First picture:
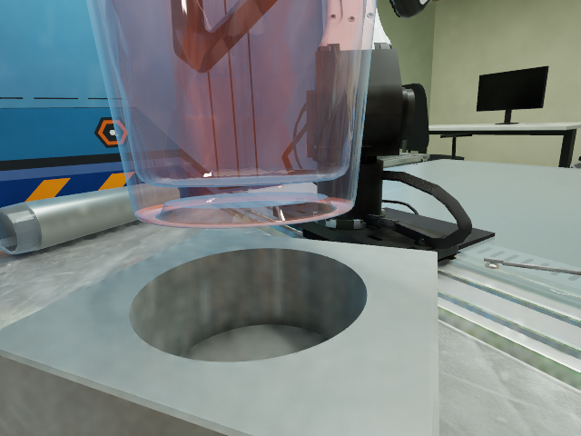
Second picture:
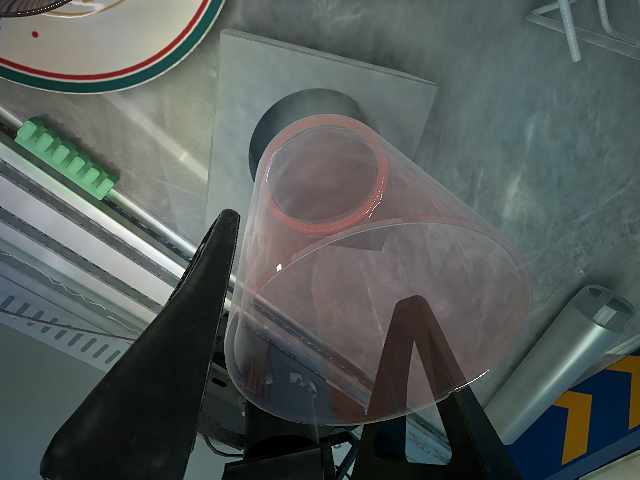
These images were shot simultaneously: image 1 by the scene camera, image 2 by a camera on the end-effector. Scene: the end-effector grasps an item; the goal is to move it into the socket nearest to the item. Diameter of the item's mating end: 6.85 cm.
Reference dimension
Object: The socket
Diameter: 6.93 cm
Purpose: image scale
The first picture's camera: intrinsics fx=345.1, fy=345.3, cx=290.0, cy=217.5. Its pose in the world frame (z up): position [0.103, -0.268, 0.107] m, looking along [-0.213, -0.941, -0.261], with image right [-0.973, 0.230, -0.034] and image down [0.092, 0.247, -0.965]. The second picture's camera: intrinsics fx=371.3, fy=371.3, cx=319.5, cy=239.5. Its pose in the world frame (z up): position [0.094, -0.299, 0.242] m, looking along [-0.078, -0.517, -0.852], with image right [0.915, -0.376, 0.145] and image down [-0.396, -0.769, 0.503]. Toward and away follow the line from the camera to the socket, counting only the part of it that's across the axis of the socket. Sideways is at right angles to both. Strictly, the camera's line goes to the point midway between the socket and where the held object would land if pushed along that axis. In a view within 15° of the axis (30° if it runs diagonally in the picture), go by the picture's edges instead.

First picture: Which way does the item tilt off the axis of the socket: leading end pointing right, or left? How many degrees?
1° left
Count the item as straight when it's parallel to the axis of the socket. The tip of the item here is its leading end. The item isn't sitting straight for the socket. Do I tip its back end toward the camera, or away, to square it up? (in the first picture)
Toward
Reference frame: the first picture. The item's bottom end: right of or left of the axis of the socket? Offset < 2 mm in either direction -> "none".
none
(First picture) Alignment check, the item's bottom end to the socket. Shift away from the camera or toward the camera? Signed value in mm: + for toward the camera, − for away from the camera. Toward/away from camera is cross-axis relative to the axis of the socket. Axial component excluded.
0.9
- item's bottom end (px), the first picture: x=248, y=210
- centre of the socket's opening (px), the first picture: x=252, y=287
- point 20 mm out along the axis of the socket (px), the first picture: x=247, y=224
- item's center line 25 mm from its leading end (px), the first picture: x=244, y=122
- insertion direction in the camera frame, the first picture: [0.03, 0.96, 0.26]
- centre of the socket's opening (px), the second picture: x=317, y=160
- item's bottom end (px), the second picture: x=323, y=179
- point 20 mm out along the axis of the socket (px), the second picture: x=322, y=173
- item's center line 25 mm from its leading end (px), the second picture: x=333, y=207
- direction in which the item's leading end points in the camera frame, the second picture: [-0.16, -0.59, 0.79]
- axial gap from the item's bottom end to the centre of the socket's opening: 24.1 mm
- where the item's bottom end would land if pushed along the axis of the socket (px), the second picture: x=316, y=162
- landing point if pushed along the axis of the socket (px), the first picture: x=253, y=285
